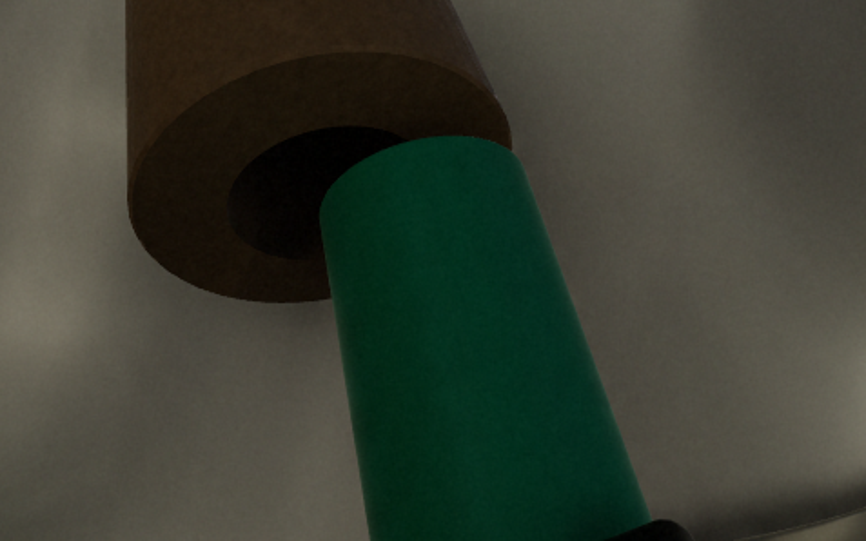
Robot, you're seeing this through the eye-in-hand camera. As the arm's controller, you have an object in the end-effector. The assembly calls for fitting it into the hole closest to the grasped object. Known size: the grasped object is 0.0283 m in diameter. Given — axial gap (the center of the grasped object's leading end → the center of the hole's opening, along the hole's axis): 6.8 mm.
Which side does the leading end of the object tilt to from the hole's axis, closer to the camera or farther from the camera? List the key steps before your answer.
If it were straight, the object would be seen about 54° from end-on
It's seen about 58° from end-on
Its rear end leans 58 - 54 = 4° farther from the camera, so its leading end points closer to the camera
Final answer: closer

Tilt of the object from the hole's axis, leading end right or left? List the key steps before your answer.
Leading end at (423, 200)
30 mm back along its center line: (480, 420)
If it were straight, that would be at (494, 410)
The difference has a component of 15.4 px left
At about 9.04 px/mm, that's 15.4 / 9.04 = 1.7 mm
Its rear end leans asin(1.7 / 30) = 3° that way, so its leading end points right
Final answer: right

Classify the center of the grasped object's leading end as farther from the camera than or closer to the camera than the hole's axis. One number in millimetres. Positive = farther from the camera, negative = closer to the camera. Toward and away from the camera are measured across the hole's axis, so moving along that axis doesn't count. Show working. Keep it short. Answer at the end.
Leading end at (423, 200), hole at (331, 199)
Gap along the axis ≈ 6.8 mm
Pushed straight in, it lands at (410, 163)
Its miss has a component of 12.4 px closer to the camera
Scale that way ≈ 4.45 px/mm
Offset = 12.4 / 4.45 = 2.8 mm
Final answer: -2.8

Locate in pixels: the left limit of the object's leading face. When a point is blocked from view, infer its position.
(320, 224)

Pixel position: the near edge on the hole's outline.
(306, 132)

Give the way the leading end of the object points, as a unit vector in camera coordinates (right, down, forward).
[-0.20, -0.80, 0.56]

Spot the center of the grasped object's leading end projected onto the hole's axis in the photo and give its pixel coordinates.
(340, 237)
